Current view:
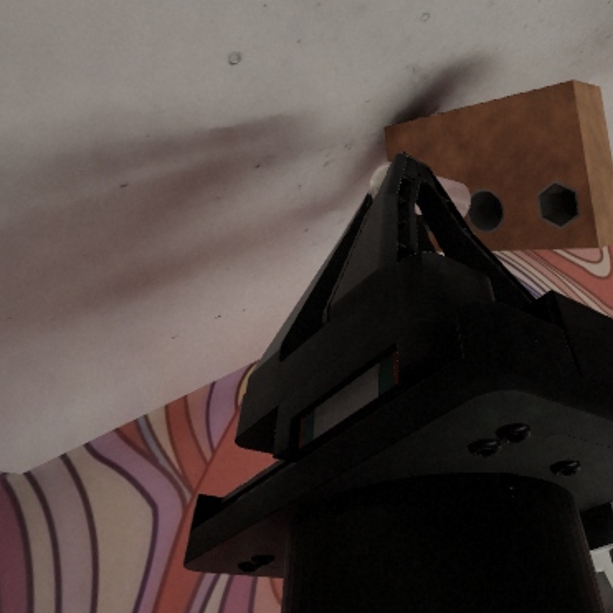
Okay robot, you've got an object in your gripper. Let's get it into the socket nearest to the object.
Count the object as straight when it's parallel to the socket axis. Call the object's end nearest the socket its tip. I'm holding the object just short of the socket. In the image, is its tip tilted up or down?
Down
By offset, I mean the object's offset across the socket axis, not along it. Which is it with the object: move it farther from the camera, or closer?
Move it farther from the camera, 7.4 mm.
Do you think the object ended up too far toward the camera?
Yes
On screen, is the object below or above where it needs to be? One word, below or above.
above
